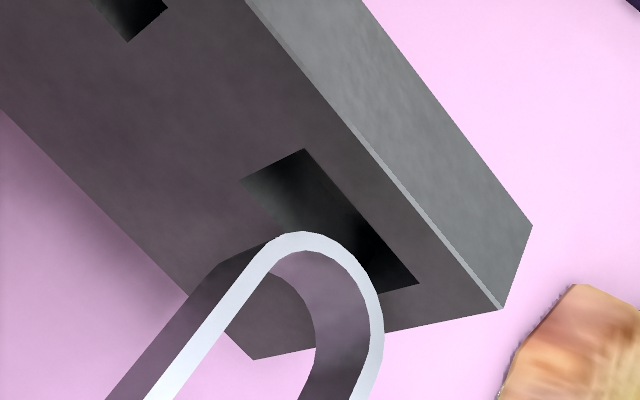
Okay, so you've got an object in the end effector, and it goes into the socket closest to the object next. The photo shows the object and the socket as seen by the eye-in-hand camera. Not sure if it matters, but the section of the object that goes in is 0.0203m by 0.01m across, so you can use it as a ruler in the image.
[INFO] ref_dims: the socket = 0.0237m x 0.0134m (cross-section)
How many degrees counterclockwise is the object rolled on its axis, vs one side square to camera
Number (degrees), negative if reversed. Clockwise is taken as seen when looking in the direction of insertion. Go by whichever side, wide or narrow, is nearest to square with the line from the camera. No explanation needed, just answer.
-25
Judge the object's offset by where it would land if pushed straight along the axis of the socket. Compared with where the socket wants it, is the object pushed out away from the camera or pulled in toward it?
Pulled in
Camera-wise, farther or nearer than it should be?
Nearer
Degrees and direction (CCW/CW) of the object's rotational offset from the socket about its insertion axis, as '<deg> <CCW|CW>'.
2 CCW
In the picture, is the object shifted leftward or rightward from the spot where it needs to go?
It's shifted rightward.
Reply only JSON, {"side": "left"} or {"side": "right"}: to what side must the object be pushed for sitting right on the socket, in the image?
{"side": "left"}
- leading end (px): [327, 266]
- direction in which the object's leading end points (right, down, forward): [0.43, -0.64, 0.63]
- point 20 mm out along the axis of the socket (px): [255, 349]
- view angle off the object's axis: 55 degrees
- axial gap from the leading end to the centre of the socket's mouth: 6.9 mm
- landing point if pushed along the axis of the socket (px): [349, 228]
